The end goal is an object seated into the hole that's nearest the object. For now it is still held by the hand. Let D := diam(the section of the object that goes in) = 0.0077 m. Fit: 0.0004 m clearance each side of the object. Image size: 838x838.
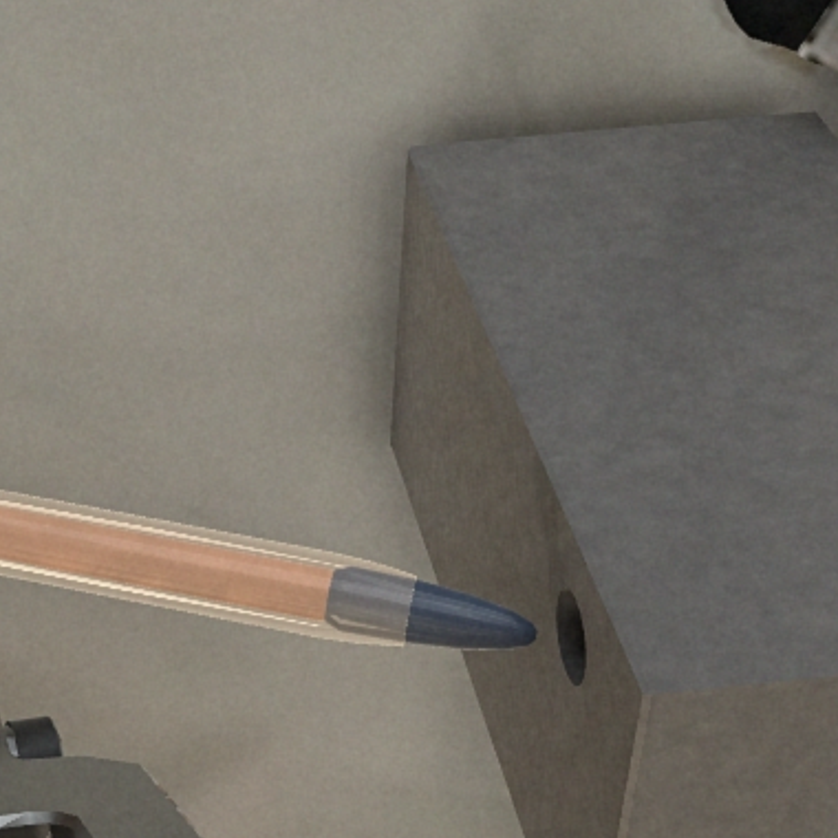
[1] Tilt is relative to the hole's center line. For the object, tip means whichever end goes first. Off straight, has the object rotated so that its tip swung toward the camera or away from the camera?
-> Toward the camera

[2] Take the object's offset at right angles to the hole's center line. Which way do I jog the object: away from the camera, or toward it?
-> toward

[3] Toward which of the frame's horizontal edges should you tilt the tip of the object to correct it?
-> Toward the top edge

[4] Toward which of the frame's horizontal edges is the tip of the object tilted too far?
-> Toward the bottom edge
